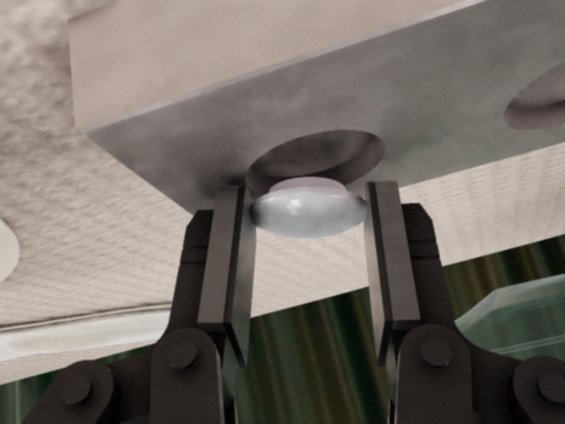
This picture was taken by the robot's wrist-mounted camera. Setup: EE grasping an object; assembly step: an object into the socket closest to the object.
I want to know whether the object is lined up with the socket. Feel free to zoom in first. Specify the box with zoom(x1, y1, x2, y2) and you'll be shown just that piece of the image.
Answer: zoom(160, 70, 450, 360)
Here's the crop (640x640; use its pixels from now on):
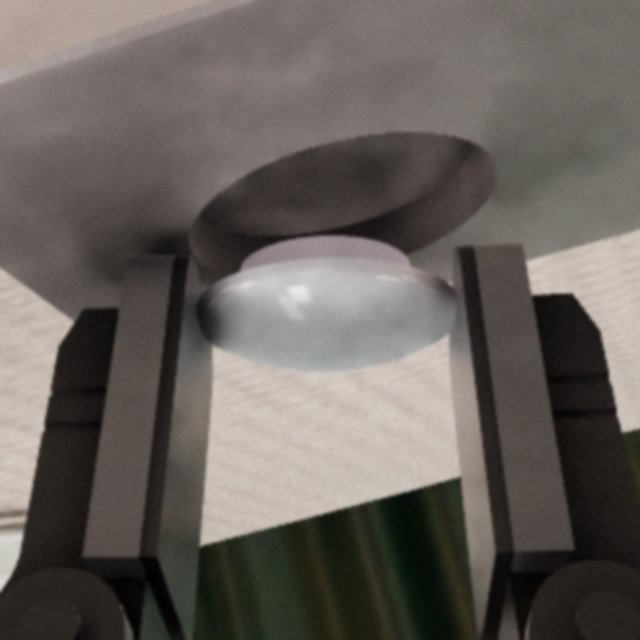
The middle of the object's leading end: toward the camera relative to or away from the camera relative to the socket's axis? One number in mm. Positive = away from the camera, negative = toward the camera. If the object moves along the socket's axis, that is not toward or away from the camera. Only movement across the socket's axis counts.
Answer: 3
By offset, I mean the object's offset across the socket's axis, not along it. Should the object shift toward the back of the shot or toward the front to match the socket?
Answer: Toward the front
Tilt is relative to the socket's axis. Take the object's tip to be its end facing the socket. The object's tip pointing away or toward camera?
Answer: away
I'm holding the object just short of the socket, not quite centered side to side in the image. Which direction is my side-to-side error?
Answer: Leftward.
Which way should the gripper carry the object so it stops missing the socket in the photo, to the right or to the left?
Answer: It should carry it to the right.
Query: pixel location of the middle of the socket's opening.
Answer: (343, 215)
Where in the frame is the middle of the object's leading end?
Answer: (325, 271)
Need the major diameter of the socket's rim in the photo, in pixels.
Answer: 317 px
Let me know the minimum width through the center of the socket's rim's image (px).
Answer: 131 px
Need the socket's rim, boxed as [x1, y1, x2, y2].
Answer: [189, 132, 497, 281]
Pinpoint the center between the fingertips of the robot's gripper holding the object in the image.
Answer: (326, 346)
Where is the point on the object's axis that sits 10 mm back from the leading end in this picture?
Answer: (327, 354)
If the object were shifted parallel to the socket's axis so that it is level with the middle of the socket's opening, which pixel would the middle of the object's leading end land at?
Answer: (316, 234)
